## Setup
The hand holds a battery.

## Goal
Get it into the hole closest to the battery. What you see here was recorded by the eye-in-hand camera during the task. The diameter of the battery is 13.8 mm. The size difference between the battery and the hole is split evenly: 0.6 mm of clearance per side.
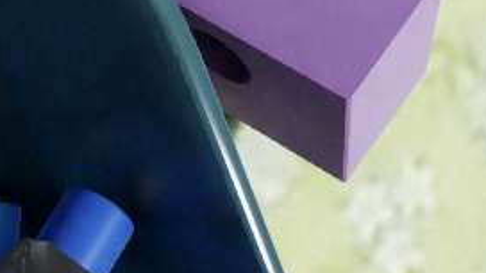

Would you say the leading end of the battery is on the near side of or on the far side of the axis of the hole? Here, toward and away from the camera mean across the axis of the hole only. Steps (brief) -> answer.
Leading end at [105, 203], hole at [216, 56]
Gap along the axis ≈ 33.0 mm
Pushed straight in, it lands at [213, 58]
Its miss has a component of 3.9 px to the far side
Scale that way ≈ 1.87 px/mm
Offset = 3.9 / 1.87 = 2.1 mm
Answer: Far side

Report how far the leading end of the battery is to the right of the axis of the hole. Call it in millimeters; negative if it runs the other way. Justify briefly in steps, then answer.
Leading end at [105, 203], hole at [216, 56]
Gap along the axis ≈ 33.0 mm
Pushed straight in, it lands at [213, 58]
Its miss has a component of 1.4 px left
Scale that way ≈ 5.58 px/mm
Offset = 1.4 / 5.58 = 0.3 mm
Answer: -0.3

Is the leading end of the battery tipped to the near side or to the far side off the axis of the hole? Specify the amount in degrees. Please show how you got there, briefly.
If it were straight, the battery would be seen about 81° from end-on
It's seen about 70° from end-on
Its rear end leans 81 - 70 = 11° to the near side, so its leading end points to the far side
Answer: 11 degrees to the far side

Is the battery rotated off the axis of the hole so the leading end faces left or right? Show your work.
Leading end at [105, 203]
10 mm back along its center line: [76, 249]
If it were straight, that would be at [71, 248]
The difference has a component of 4.6 px right
At about 5.73 px/mm, that's 4.6 / 5.73 = 0.8 mm
Its rear end leans asin(0.8 / 10) = 5° that way, so its leading end points left
Answer: Left
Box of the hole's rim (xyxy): [182, 28, 250, 84]
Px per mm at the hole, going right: 5.6
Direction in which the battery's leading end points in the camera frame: [0.48, -0.82, 0.30]
